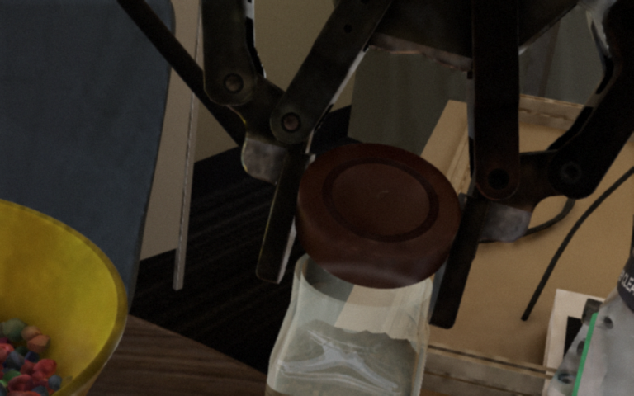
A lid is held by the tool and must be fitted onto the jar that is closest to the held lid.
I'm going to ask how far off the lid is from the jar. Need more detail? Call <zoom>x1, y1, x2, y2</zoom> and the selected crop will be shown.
<zoom>210, 80, 500, 370</zoom>
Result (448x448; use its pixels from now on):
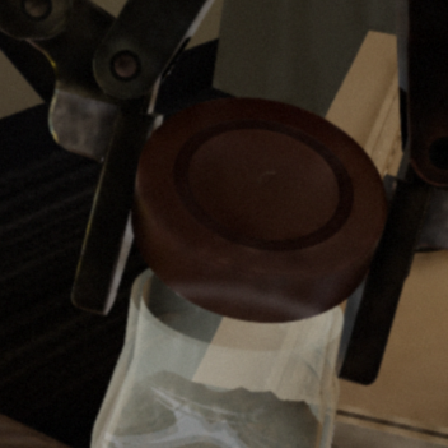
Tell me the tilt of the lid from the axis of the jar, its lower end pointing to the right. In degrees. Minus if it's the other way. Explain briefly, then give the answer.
Lower end at (251, 229)
10 mm back along its center line: (261, 191)
If it were straight, that would be at (259, 178)
The difference has a component of 4.0 px to the right
At about 5.63 px/mm, that's 4.0 / 5.63 = 0.7 mm
Its tail end leans asin(0.7 / 10) = 4° that way, so its lower end points to the left
So: -4
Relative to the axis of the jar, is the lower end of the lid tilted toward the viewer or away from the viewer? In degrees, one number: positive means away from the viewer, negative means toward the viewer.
23
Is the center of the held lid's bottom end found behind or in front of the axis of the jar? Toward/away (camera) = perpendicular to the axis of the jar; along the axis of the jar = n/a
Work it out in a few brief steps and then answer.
Lower end at (251, 229), jar at (237, 303)
Gap along the axis ≈ 11.3 mm
Pushed straight on, it lands at (243, 285)
Its miss has a component of 19.1 px away from the viewer
Scale that way ≈ 2.41 px/mm
Offset = 19.1 / 2.41 = 7.9 mm
So: Behind
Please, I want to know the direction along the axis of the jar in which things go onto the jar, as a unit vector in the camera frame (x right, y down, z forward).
[-0.12, 0.92, 0.38]
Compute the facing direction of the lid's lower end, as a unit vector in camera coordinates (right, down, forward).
[-0.14, 0.69, 0.71]
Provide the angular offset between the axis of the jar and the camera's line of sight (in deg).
64°
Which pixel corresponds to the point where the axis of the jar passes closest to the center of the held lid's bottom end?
(246, 246)
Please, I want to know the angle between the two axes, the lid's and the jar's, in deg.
23°
